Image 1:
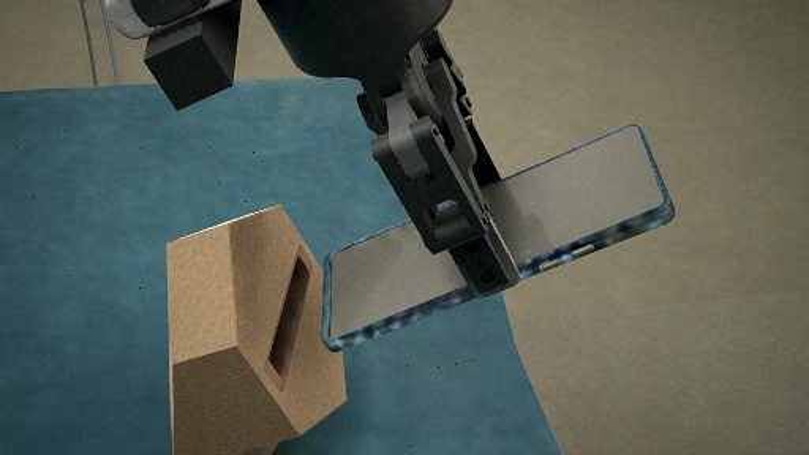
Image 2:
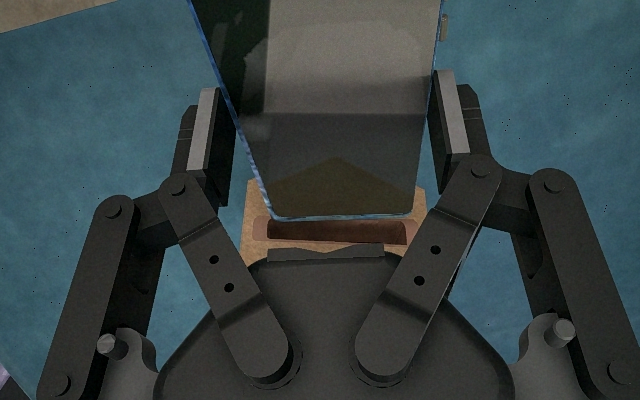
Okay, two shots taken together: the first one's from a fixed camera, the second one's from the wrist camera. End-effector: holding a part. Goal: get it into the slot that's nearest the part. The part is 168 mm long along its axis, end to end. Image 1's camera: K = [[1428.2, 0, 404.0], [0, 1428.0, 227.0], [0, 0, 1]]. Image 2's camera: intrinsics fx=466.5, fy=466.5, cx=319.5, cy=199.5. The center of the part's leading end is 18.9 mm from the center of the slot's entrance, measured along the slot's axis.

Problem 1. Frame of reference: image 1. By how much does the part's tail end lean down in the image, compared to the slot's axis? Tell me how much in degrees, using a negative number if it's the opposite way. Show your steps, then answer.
Leading end at (325, 304)
50 mm back along its center line: (420, 265)
If it were straight, that would be at (420, 276)
The difference has a component of 10.6 px up in the image
At about 2.17 px/mm, that's 10.6 / 2.17 = 4.9 mm
Its tail end leans asin(4.9 / 50) = 6° that way, so its leading end points down in the image
Final answer: -6
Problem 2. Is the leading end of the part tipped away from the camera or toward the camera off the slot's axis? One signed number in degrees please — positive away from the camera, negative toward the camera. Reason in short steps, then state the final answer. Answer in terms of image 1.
Leading end at (325, 304)
50 mm back along its center line: (420, 265)
If it were straight, that would be at (420, 276)
The difference has a component of 4.9 px away from the camera
At about 0.76 px/mm, that's 4.9 / 0.76 = 6.4 mm
Its tail end leans asin(6.4 / 50) = 7° that way, so its leading end points toward the camera
Final answer: -7
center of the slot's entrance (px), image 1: (291, 315)
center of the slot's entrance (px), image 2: (337, 229)
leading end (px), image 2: (340, 213)
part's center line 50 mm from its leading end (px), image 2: (333, 155)
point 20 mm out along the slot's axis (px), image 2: (341, 211)
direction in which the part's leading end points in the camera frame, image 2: [0.10, 0.52, 0.85]
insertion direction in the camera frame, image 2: [-0.07, 0.52, 0.85]
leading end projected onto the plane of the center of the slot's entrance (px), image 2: (337, 230)
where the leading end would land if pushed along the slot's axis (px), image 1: (290, 314)
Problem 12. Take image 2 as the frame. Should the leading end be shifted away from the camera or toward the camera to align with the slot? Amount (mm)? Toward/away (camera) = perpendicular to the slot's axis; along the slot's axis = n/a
away, 0.6 mm
